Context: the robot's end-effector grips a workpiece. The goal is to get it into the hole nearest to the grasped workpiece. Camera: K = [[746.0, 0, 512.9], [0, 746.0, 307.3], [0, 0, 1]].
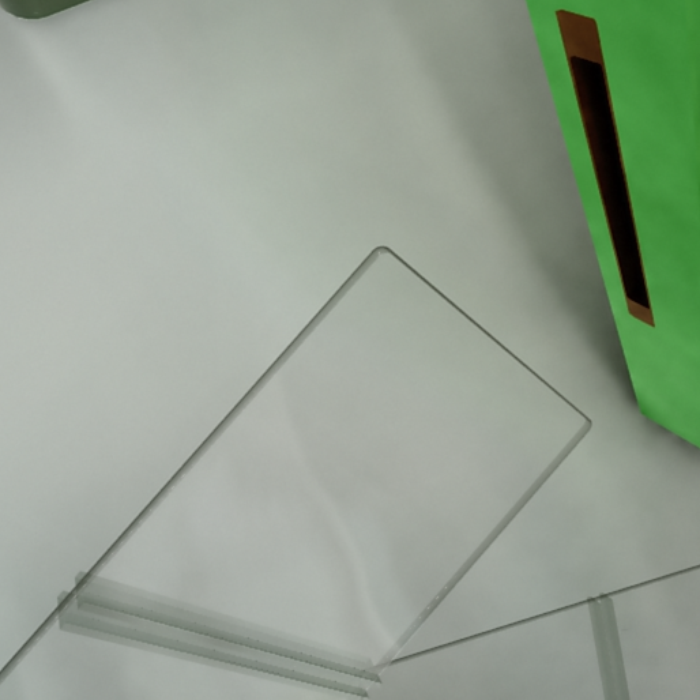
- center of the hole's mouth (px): (617, 206)
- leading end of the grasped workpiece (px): (505, 346)
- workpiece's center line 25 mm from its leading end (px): (384, 484)
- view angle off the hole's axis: 63°
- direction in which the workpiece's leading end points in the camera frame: [0.66, -0.75, 0.03]
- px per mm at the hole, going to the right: 7.1
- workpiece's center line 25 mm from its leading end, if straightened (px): (388, 495)
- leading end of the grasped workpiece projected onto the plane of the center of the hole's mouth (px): (606, 217)
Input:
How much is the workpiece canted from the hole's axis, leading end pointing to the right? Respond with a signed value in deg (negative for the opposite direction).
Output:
3
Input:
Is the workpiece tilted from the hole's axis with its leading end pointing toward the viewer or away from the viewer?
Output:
toward
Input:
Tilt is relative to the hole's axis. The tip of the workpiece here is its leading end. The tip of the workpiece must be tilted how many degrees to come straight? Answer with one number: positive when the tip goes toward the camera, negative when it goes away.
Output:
-14°
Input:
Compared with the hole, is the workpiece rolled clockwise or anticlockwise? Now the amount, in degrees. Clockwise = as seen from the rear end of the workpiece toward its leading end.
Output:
anticlockwise, 18°
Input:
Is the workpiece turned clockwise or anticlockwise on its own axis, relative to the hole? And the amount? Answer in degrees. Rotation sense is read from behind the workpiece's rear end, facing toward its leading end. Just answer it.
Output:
anticlockwise, 18°
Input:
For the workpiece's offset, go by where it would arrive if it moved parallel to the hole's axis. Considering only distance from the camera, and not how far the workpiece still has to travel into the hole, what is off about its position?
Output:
It is too far from the camera
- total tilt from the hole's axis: 15°
